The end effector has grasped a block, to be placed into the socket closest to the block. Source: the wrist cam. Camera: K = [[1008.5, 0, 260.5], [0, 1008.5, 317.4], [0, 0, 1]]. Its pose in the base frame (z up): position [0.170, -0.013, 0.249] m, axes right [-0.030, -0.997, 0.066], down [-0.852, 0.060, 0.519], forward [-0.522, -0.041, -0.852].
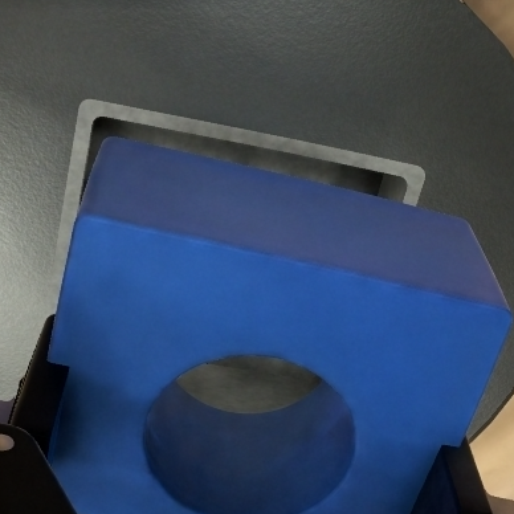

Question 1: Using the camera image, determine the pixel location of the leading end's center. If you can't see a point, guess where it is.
(247, 337)
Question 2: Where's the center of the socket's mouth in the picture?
(221, 287)
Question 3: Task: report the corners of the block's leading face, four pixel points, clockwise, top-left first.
(102, 130), (476, 217), (364, 503), (45, 443)
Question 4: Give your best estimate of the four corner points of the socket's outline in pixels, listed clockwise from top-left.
(92, 113), (412, 177), (327, 428), (48, 386)
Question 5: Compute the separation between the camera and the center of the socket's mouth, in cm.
25.4 cm
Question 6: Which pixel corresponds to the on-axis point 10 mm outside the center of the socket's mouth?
(223, 307)
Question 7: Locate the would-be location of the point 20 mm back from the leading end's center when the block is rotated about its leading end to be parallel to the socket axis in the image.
(253, 391)
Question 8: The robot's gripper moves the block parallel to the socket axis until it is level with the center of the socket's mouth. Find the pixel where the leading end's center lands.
(239, 251)
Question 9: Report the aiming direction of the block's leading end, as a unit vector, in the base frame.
[-0.03, -0.05, -1.00]
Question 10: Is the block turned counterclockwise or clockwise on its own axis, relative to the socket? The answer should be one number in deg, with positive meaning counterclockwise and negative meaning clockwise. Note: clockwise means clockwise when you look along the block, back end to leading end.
-0.8
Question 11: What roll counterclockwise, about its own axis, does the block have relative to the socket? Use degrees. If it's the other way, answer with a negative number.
-0.8
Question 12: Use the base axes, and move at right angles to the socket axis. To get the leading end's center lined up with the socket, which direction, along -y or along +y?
+y
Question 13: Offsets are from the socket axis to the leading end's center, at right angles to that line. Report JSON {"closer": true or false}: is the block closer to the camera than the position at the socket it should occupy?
{"closer": true}
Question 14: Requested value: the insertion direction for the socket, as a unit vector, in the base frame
[0.00, 0.00, -1.00]
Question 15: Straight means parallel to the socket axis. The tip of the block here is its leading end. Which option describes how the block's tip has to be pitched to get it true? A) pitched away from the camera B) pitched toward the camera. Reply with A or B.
B
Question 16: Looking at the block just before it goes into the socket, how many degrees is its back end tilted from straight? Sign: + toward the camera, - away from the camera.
+1.7°
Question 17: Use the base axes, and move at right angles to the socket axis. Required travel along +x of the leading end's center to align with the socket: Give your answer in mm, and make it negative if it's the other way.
-10
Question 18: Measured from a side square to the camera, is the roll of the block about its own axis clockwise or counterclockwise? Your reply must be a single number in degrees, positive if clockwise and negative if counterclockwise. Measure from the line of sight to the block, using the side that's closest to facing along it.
14.2
